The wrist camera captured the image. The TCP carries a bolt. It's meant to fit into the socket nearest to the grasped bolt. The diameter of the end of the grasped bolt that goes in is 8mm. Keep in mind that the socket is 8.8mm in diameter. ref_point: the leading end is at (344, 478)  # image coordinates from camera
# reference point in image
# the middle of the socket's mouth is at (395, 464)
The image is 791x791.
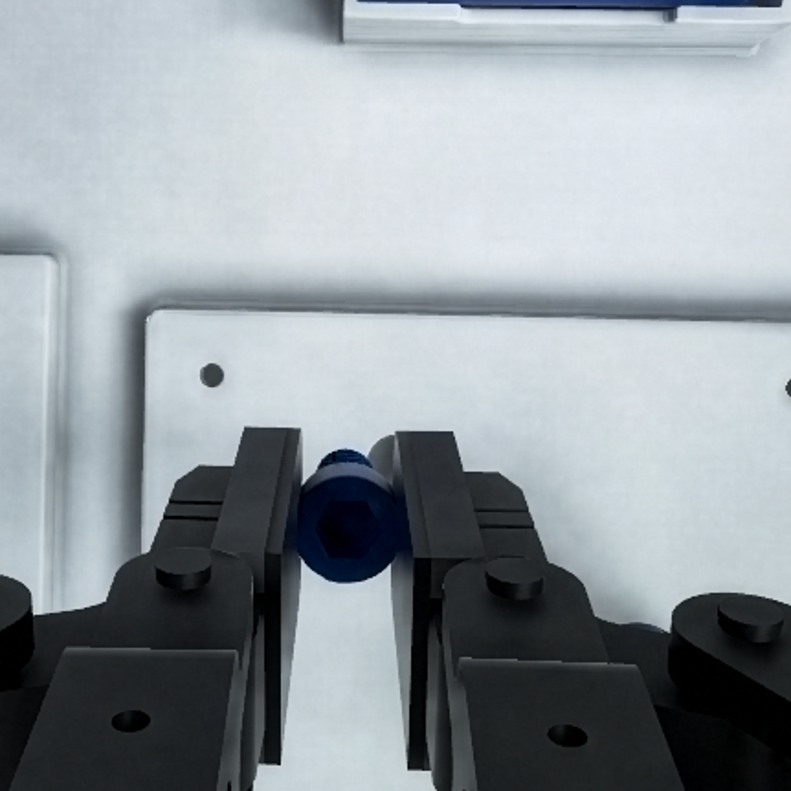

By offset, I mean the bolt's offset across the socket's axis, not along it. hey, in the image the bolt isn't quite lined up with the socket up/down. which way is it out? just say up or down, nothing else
up

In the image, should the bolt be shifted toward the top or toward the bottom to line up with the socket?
Toward the bottom

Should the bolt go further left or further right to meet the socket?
right

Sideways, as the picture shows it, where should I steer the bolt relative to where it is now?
Further right

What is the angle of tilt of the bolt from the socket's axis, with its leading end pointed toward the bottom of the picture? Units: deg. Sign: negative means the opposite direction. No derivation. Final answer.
-4

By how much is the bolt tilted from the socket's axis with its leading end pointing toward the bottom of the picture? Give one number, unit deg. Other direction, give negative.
-4

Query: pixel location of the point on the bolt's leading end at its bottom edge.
(344, 507)

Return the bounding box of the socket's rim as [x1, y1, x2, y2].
[366, 435, 423, 492]

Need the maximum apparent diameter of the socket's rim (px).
57

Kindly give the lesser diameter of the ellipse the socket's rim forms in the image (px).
56

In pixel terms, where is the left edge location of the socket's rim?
(366, 463)

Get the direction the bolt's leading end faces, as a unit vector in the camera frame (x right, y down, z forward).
[0.04, -0.07, 1.00]

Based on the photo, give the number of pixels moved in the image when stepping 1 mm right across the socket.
6.4

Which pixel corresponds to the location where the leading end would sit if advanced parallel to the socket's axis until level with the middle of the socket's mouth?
(344, 454)

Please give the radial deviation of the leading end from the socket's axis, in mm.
8.0
